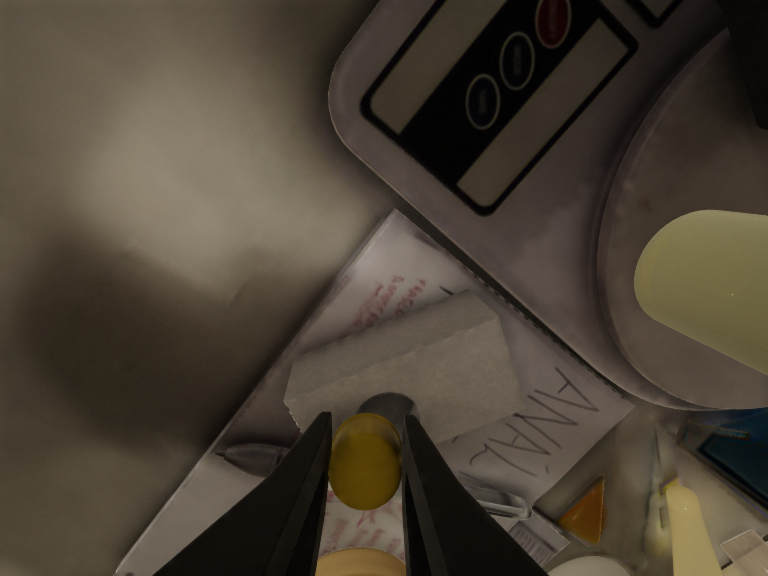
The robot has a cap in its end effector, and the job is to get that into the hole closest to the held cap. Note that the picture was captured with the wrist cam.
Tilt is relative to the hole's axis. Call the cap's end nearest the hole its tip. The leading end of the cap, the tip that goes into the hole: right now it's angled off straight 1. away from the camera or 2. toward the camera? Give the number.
1
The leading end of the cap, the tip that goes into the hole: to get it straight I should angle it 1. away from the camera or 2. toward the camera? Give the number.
2
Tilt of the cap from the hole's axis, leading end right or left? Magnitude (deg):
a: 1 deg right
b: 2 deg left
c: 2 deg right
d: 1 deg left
c
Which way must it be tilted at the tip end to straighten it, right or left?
left
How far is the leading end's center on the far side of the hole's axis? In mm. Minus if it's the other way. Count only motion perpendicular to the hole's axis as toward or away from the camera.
-2
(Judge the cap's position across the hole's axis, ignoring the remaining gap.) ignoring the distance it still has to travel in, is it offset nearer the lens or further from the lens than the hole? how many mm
nearer the lens, 2 mm
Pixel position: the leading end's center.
(366, 449)
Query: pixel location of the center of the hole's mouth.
(387, 421)
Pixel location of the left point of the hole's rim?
(354, 426)
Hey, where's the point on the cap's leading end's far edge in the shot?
(371, 486)
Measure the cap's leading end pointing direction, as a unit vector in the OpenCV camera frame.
[-0.02, 0.12, 0.99]
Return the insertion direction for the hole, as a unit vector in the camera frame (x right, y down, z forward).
[-0.11, -0.30, 0.95]
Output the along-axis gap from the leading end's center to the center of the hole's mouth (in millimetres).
14 mm
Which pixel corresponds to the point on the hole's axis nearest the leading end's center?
(392, 449)
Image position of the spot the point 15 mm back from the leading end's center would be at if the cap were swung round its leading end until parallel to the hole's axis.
(370, 489)
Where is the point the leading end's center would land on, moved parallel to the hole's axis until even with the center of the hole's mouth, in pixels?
(364, 420)
